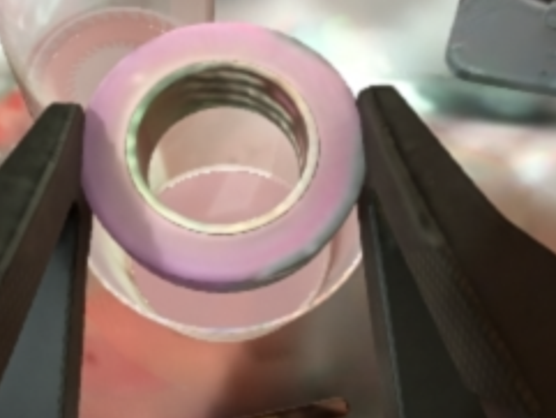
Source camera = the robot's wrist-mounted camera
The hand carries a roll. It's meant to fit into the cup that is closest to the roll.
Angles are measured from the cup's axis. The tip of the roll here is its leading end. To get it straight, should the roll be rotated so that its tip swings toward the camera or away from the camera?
Toward the camera
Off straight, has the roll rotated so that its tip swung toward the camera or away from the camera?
Away from the camera
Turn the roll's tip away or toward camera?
toward
